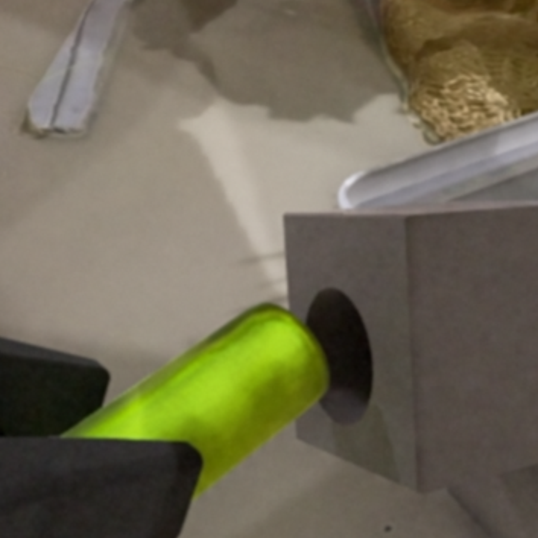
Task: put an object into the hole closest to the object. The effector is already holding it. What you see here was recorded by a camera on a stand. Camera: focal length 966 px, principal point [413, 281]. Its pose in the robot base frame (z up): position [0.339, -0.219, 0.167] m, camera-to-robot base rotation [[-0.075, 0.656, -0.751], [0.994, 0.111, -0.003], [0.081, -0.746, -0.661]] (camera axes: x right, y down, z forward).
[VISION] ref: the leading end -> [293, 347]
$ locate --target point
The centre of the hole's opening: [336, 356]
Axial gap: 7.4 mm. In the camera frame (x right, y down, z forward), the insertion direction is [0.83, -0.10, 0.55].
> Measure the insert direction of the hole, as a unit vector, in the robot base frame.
[-0.54, 0.81, -0.22]

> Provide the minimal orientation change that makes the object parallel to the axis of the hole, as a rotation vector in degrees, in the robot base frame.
[-10, -12, -19]

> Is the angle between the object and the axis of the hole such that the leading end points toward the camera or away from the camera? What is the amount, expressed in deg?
Away, 3°

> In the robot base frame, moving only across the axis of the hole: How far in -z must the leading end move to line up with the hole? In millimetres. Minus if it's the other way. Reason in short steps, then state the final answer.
Move down in the image ≈ 2.5 mm, along [0.68, 0.26, -0.69]
Move away from the camera ≈ 0.6 mm, along [-0.50, -0.52, -0.69]
z: 2.5 × -0.69 + 0.6 × -0.69 = -2.1 mm
Answer: 2.1

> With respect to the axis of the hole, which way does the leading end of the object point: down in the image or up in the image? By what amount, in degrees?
Up, 25°

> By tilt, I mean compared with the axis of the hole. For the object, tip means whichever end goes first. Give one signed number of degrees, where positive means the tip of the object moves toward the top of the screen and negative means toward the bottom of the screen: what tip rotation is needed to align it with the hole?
-25
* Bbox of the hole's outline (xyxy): [304, 287, 373, 425]
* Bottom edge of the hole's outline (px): [347, 426]
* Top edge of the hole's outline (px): [326, 287]
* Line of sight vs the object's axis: 64°
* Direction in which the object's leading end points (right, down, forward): [0.66, -0.50, 0.56]
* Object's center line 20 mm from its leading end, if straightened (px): [165, 366]
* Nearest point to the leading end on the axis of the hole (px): [294, 363]
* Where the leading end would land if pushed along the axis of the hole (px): [336, 340]
